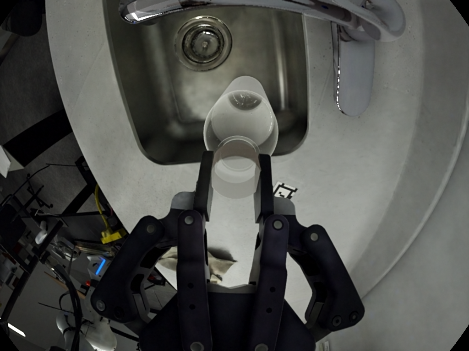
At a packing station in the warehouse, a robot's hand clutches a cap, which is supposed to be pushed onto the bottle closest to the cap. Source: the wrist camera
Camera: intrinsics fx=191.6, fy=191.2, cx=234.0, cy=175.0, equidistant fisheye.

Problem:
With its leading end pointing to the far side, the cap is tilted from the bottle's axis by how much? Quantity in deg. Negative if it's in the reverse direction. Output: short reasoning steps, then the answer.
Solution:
Leading end at (235, 163)
10 mm back along its center line: (235, 172)
If it were straight, that would be at (234, 172)
The difference has a component of 0.7 px to the near side
At about 1.41 px/mm, that's 0.7 / 1.41 = 0.5 mm
Its back end leans asin(0.5 / 10) = 3° that way, so its leading end points to the far side
Answer: 3

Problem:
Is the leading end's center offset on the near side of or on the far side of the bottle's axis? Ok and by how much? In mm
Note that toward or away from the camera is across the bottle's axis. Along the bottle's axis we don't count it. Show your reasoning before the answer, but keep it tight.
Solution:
Leading end at (235, 163), bottle at (237, 157)
Gap along the axis ≈ 18.4 mm
Pushed straight on, it lands at (237, 150)
Its miss has a component of 7.0 px to the near side
Scale that way ≈ 1.21 px/mm
Offset = 7.0 / 1.21 = 5.8 mm
Answer: 5.8 mm to the near side

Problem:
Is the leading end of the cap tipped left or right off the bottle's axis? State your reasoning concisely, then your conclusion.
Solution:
Leading end at (235, 163)
10 mm back along its center line: (235, 172)
If it were straight, that would be at (234, 172)
The difference has a component of 1.2 px right
At about 1.7 px/mm, that's 1.2 / 1.7 = 0.7 mm
Its back end leans asin(0.7 / 10) = 4° that way, so its leading end points left
Answer: Left

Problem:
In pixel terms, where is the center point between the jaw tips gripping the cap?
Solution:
(236, 161)

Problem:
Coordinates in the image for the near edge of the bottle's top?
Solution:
(240, 136)

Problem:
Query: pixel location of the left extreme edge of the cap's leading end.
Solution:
(212, 161)

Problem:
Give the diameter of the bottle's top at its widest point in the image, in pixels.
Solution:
45

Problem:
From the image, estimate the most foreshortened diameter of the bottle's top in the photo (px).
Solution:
39

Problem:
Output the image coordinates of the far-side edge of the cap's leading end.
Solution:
(233, 183)

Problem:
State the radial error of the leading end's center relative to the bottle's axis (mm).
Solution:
5.8
